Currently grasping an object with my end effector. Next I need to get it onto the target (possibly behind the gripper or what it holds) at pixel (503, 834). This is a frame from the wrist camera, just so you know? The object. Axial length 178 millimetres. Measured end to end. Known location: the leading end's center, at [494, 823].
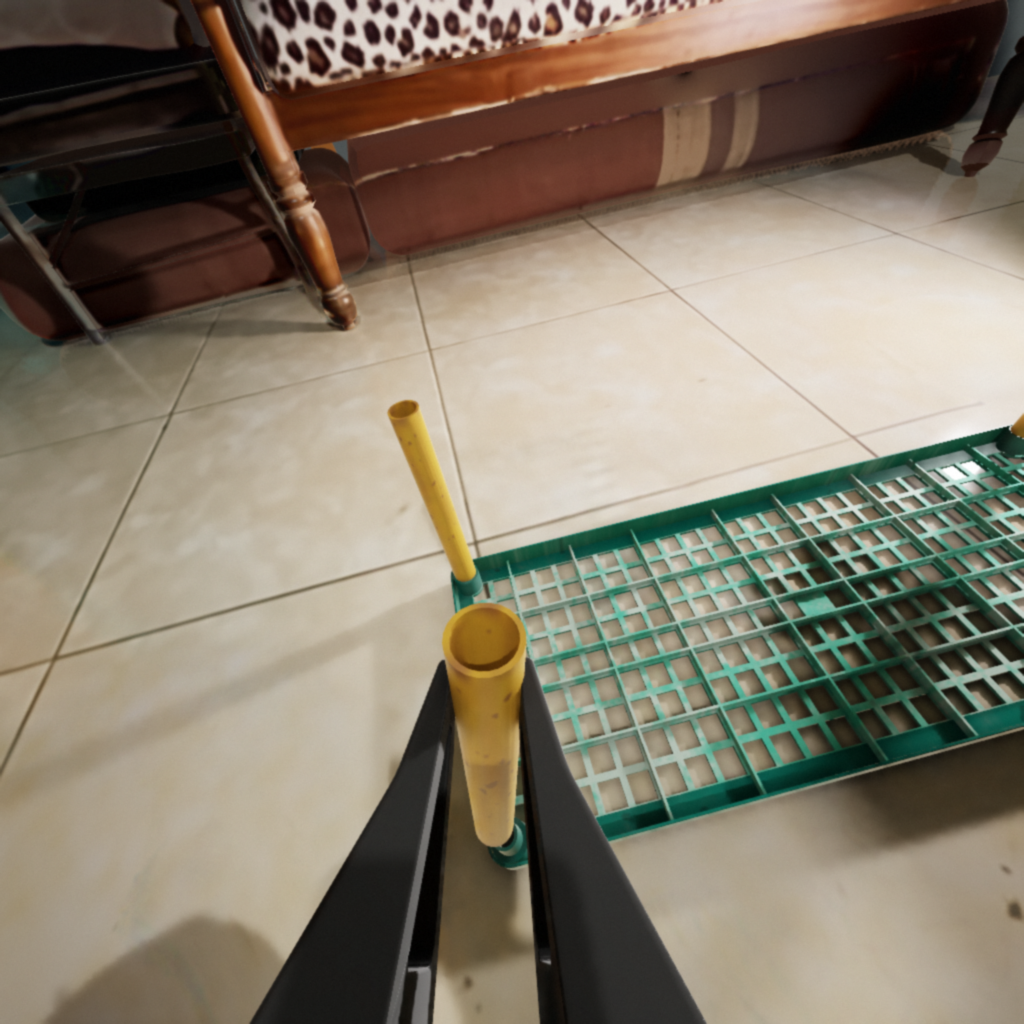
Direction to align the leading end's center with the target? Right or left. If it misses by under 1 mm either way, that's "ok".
ok
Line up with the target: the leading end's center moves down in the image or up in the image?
down
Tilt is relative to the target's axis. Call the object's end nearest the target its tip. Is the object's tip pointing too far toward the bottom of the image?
Yes
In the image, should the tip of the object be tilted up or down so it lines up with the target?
up
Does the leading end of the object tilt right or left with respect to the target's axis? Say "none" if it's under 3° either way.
left
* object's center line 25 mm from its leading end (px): [493, 810]
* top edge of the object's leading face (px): [494, 801]
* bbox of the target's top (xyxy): [490, 817, 517, 851]
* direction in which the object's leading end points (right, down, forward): [-0.01, 0.72, 0.69]
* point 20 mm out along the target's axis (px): [498, 829]
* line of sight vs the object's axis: 12°
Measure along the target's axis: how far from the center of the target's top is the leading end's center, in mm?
Hard to tell when looking along the axis: roughly 32 to 64 mm. A look from the side would help.
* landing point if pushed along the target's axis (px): [504, 832]
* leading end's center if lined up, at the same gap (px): [493, 825]
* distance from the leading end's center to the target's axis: 0.9 mm
